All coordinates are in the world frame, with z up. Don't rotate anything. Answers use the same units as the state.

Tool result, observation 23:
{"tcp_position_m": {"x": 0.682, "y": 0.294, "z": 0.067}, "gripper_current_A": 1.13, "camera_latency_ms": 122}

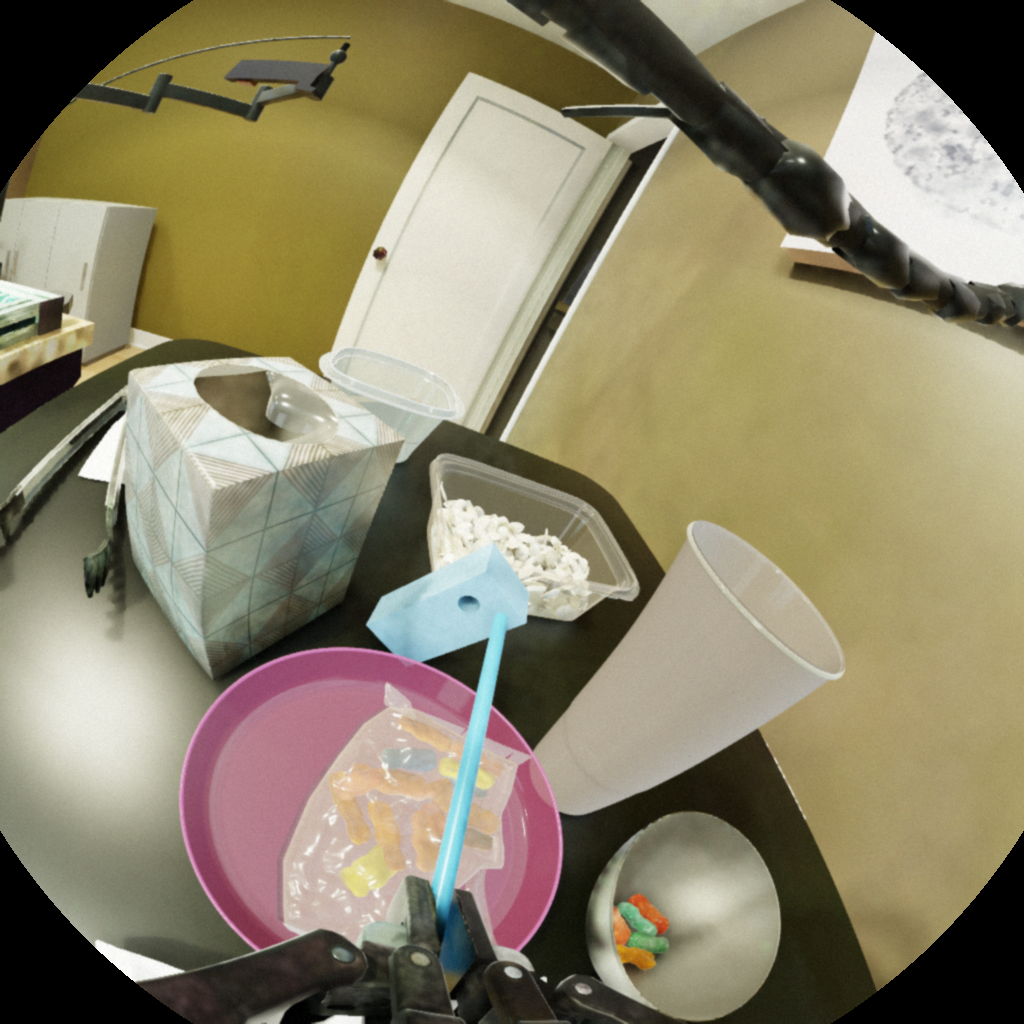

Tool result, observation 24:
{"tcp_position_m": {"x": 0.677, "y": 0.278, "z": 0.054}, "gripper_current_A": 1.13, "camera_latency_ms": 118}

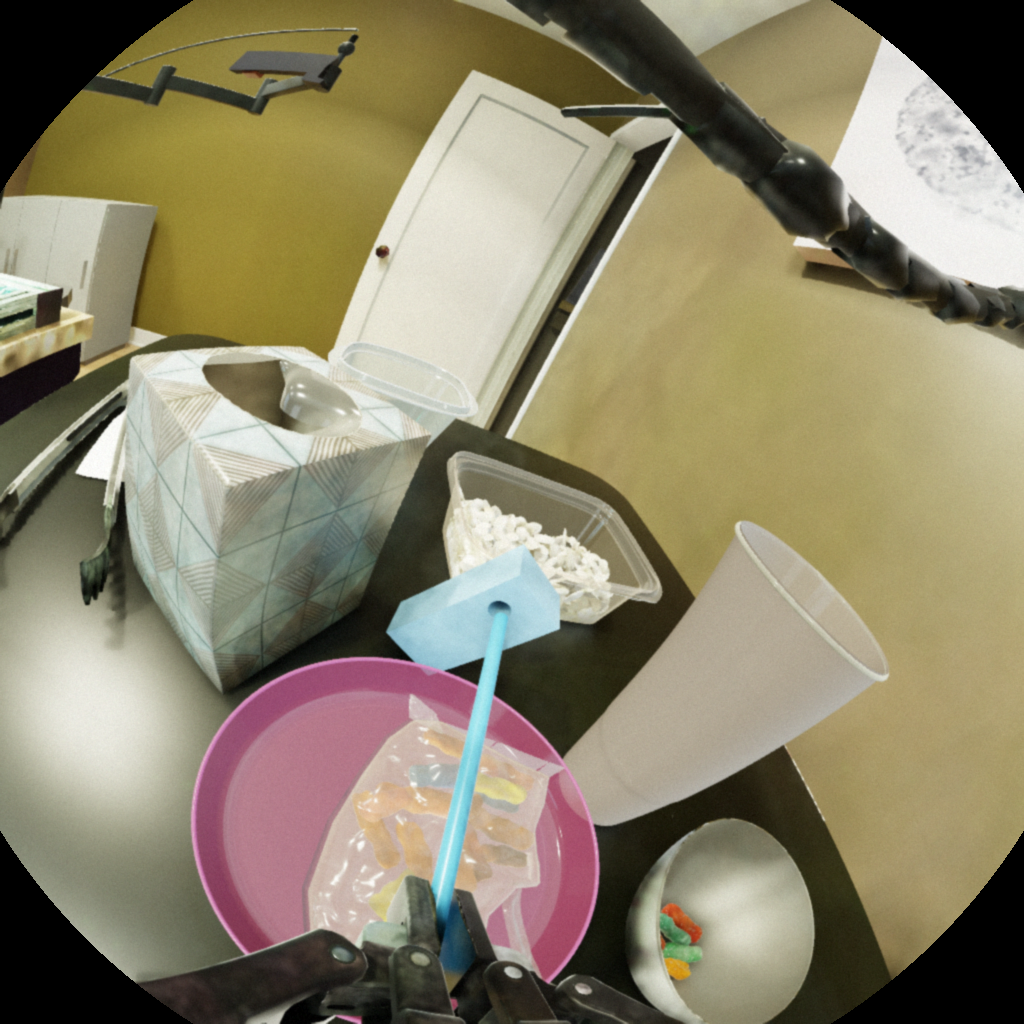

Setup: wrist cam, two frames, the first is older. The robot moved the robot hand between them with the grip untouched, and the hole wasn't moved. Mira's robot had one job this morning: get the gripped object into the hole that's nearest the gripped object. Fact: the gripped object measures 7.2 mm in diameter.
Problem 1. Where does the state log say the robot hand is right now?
{"x": 0.677, "y": 0.278, "z": 0.054}

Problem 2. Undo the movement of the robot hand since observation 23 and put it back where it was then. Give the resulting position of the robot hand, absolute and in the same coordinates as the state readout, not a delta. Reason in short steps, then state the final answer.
Now at {"x": 0.677, "y": 0.278, "z": 0.054}
Move by {"x": 0.005, "y": 0.016, "z": 0.013}
x: 0.677 + 0.005 = 0.682
y: 0.278 + 0.016 = 0.294
z: 0.054 + 0.013 = 0.067
Answer: {"x": 0.682, "y": 0.294, "z": 0.067}
